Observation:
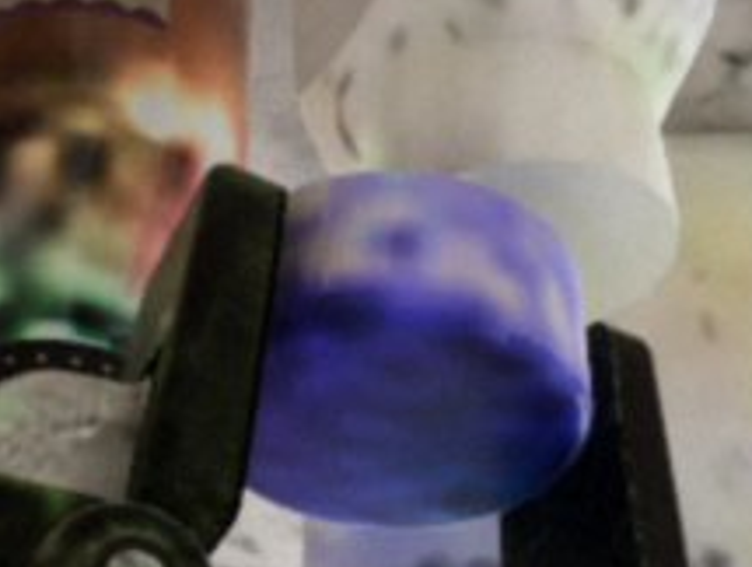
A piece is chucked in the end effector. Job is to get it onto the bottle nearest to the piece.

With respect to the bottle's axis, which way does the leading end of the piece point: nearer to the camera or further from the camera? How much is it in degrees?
Further, 7°
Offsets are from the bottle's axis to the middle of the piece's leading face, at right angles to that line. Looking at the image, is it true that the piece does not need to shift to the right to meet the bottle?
No
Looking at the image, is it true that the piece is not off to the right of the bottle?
Yes
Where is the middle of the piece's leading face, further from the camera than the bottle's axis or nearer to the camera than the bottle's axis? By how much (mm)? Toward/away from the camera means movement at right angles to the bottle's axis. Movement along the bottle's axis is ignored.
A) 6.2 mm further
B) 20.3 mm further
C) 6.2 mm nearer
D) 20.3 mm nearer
C
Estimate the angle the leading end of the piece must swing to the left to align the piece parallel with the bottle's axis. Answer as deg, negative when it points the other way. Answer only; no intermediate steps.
3
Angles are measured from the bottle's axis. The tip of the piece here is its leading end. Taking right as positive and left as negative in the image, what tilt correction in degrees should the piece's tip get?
-3°
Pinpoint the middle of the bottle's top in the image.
(523, 261)
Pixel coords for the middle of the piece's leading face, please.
(396, 303)
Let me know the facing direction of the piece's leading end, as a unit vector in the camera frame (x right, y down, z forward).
[0.02, -0.80, 0.61]
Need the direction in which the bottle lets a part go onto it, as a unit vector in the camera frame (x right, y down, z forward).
[-0.05, -0.86, 0.51]
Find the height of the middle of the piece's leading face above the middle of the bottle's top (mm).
8.7 mm
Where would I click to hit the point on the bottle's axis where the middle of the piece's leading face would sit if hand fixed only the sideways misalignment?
(530, 324)
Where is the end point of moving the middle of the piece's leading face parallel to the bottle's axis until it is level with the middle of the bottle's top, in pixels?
(394, 237)
